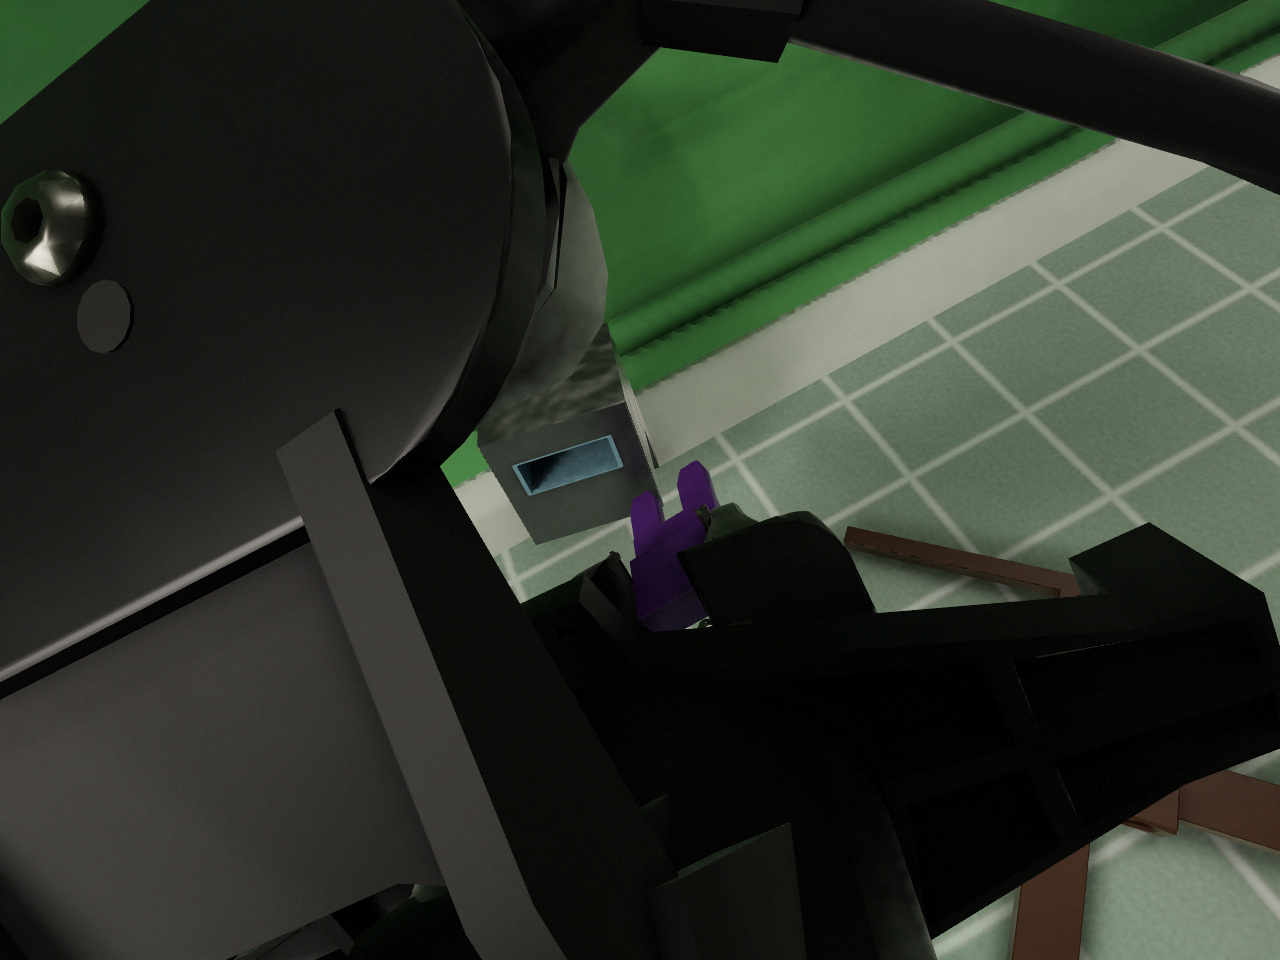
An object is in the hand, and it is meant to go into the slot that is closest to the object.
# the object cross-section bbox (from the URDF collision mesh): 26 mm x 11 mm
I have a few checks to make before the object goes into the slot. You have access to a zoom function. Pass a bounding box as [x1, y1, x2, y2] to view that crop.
[440, 290, 900, 750]
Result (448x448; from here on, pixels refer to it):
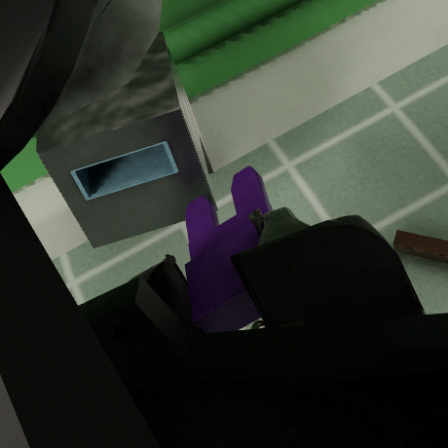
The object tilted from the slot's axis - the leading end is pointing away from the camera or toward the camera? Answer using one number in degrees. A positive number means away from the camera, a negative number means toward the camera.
4.4
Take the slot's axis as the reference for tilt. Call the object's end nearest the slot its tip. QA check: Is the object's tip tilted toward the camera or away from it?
The tip is tilted 4.4° away from the camera.
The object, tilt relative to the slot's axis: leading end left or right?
right
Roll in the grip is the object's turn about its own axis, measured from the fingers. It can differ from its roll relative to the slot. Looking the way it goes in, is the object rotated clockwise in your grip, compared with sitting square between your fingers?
No
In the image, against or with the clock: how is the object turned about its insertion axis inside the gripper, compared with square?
against the clock
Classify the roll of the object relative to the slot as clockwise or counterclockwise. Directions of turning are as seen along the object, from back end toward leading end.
counterclockwise
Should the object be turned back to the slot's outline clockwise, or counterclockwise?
clockwise
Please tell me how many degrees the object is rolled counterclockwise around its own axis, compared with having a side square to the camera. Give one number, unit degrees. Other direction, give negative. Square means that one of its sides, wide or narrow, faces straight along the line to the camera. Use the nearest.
24.9
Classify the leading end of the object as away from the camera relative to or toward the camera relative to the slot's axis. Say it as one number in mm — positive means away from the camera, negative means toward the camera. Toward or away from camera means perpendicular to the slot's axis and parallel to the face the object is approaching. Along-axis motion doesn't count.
10
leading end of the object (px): (220, 187)
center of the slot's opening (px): (125, 171)
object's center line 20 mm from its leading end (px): (230, 233)
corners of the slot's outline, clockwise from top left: (74, 171), (162, 143), (174, 171), (89, 198)
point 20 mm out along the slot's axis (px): (131, 220)
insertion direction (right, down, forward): [-0.15, -0.67, 0.72]
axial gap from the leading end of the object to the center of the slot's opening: 4 mm
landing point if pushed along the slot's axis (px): (218, 178)
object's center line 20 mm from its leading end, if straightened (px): (233, 236)
